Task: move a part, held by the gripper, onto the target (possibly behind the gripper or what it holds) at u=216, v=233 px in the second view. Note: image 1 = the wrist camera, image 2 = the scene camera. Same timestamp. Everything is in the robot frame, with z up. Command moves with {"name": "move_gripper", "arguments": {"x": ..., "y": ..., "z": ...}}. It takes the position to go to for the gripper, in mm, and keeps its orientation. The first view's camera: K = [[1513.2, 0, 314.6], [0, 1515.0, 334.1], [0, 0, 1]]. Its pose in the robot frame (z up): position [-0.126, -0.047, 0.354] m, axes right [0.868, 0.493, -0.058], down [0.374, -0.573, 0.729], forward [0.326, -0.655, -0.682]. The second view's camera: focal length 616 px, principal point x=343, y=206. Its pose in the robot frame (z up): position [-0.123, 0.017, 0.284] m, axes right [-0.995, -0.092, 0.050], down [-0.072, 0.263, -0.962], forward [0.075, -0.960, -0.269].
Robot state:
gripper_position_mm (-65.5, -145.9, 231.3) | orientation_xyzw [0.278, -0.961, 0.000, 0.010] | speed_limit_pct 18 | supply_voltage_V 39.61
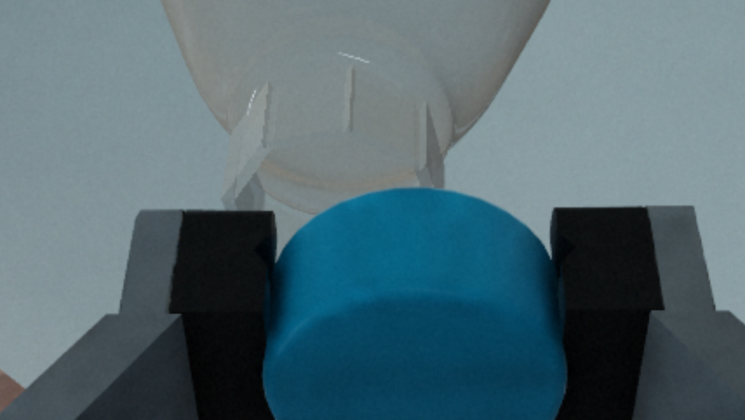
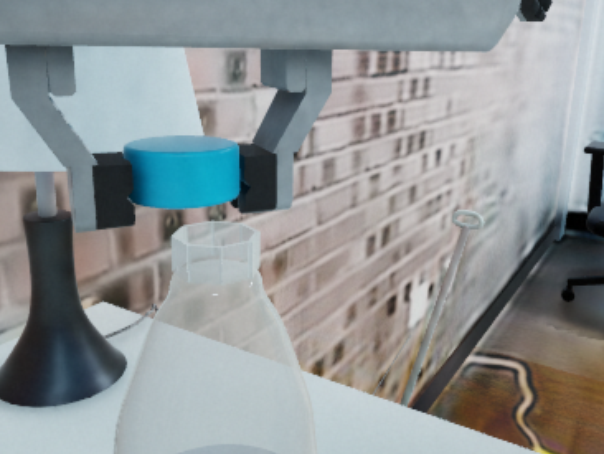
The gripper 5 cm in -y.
{"name": "move_gripper", "arguments": {"x": -65.5, "y": -195.9, "z": 231.3}}
